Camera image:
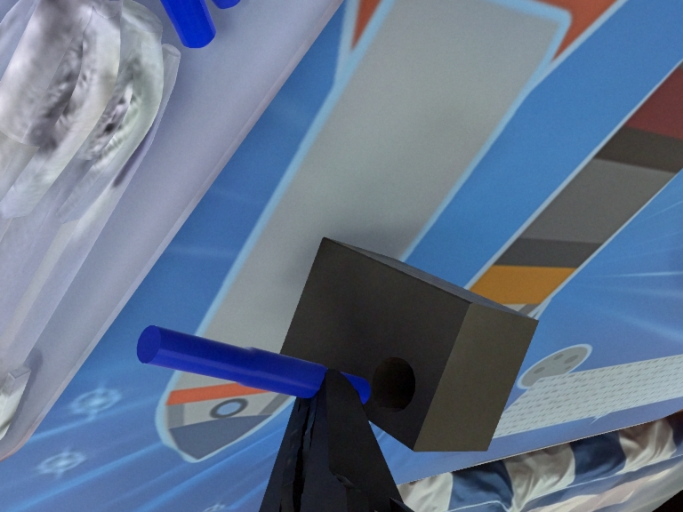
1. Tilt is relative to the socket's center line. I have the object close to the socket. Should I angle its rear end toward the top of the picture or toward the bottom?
Bottom
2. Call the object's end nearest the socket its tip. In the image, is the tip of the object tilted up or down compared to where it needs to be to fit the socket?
down
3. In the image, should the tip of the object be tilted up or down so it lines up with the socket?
up
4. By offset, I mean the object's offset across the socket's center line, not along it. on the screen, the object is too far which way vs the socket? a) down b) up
a
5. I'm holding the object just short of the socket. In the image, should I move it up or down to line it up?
up
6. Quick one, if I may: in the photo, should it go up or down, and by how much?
Up, 2.3 mm
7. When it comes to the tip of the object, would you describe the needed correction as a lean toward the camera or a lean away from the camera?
Toward
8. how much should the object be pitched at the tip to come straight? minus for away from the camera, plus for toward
+3°
